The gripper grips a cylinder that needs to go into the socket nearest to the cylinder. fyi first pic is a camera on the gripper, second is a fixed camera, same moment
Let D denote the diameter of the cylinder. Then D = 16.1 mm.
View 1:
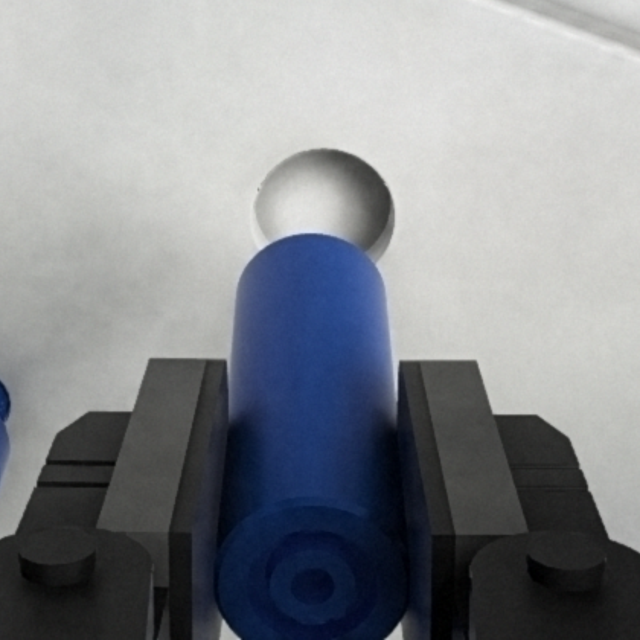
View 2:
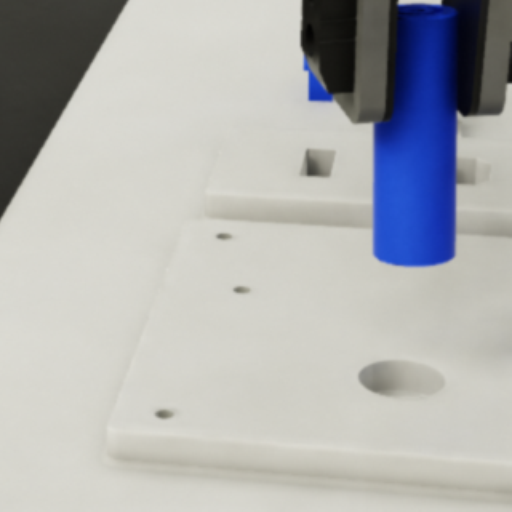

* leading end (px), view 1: (311, 299)
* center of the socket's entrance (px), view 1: (323, 218)
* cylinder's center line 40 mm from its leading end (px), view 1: (312, 518)
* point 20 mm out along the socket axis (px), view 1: (325, 272)
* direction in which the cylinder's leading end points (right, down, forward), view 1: [0.01, -0.33, 0.94]
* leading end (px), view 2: (414, 256)
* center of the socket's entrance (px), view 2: (402, 378)
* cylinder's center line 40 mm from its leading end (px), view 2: (415, 57)
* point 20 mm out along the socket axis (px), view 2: (406, 287)
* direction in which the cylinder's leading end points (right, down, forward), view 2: [0.04, 0.97, 0.25]
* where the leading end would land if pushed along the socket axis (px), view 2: (408, 375)
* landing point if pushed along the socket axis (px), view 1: (309, 225)

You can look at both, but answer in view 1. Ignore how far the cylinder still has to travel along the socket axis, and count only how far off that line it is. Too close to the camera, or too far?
Too far.

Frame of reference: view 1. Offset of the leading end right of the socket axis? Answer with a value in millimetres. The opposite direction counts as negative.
-1.6

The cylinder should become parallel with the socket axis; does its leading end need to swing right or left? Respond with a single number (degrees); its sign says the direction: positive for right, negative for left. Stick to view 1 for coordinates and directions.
0

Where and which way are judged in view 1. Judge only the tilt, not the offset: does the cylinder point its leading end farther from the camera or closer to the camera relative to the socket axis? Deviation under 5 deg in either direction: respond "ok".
closer

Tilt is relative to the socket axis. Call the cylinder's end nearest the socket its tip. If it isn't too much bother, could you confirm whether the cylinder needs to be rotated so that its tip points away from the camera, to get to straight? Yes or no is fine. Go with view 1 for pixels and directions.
Yes

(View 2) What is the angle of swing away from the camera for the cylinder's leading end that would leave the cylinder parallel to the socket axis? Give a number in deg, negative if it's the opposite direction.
7

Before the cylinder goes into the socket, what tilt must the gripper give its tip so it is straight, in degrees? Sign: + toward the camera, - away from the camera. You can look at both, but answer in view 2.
-7°
